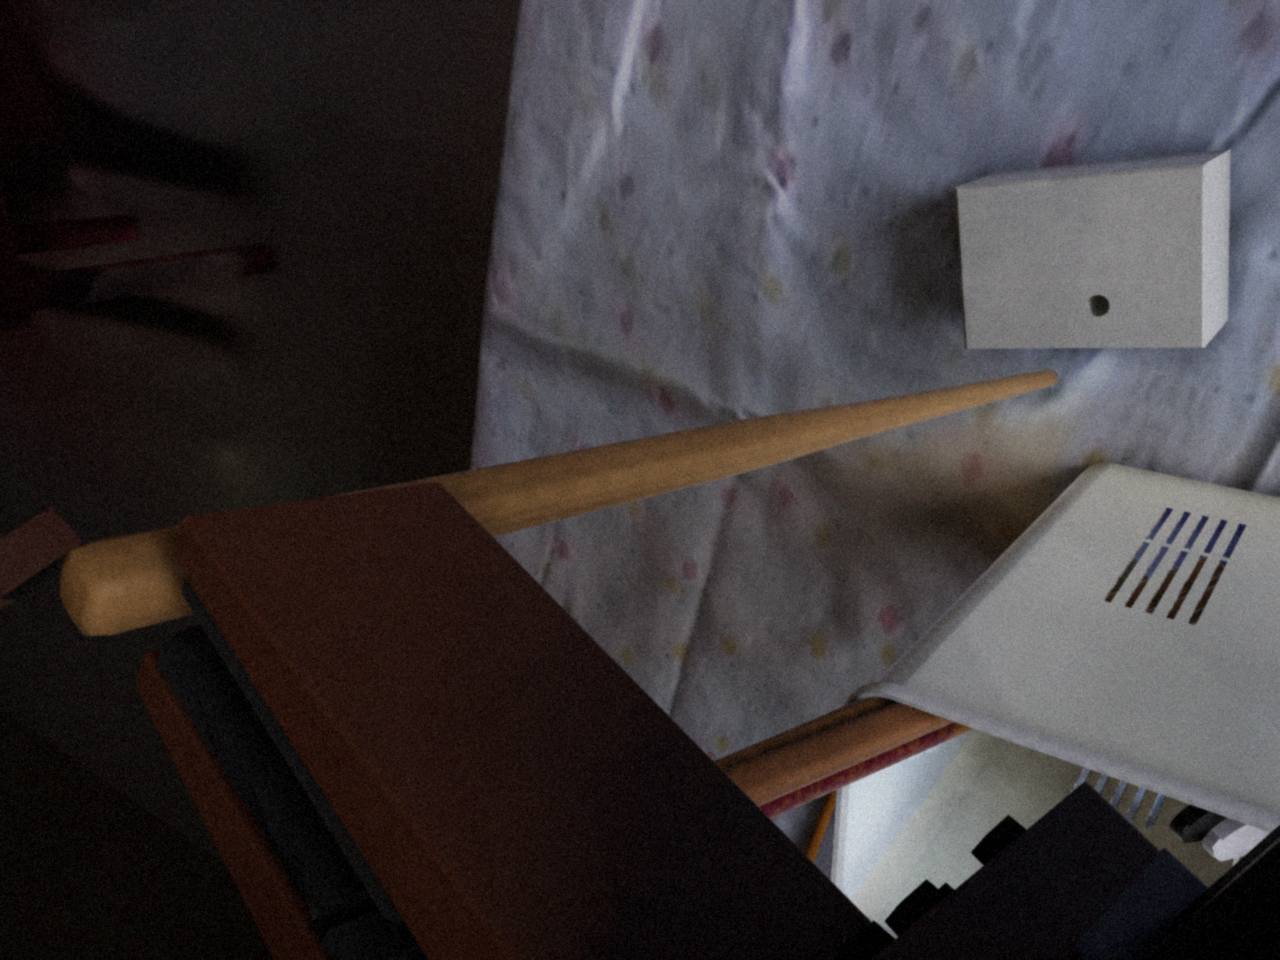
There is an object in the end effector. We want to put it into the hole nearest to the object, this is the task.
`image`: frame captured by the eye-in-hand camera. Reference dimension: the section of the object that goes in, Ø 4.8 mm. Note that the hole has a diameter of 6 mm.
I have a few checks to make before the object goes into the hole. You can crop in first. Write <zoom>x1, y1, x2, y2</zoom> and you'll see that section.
<zoom>990, 270, 1160, 440</zoom>
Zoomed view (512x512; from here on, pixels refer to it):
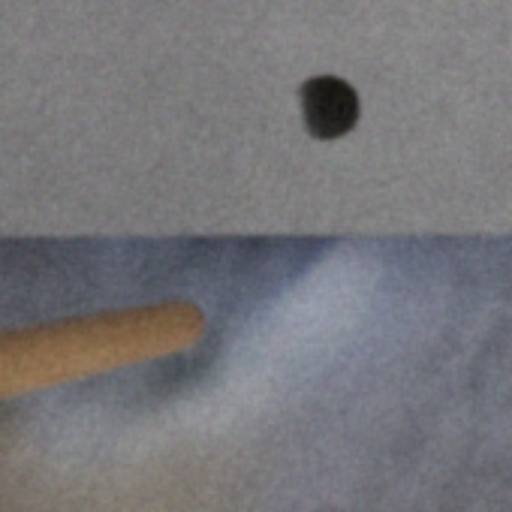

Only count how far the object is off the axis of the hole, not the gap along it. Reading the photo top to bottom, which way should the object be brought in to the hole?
Toward the top

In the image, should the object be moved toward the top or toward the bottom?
Top

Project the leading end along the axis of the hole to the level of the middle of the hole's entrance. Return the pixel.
[295, 228]

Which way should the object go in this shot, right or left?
It should go right.

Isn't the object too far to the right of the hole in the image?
No

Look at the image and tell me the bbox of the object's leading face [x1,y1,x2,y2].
[158, 298, 210, 349]

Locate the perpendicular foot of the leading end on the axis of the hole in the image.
[214, 193]

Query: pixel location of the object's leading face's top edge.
[190, 298]

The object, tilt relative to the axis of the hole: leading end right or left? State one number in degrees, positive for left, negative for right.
-3

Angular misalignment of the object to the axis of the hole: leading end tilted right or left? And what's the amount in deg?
Right, 3°

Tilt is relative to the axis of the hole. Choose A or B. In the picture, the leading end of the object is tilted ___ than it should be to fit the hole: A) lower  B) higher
A

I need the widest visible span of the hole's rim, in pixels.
69 px

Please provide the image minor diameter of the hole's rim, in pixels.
64 px

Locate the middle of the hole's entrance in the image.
[325, 108]

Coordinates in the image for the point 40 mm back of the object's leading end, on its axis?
[8, 362]

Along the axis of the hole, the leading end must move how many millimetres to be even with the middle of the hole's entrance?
34 mm
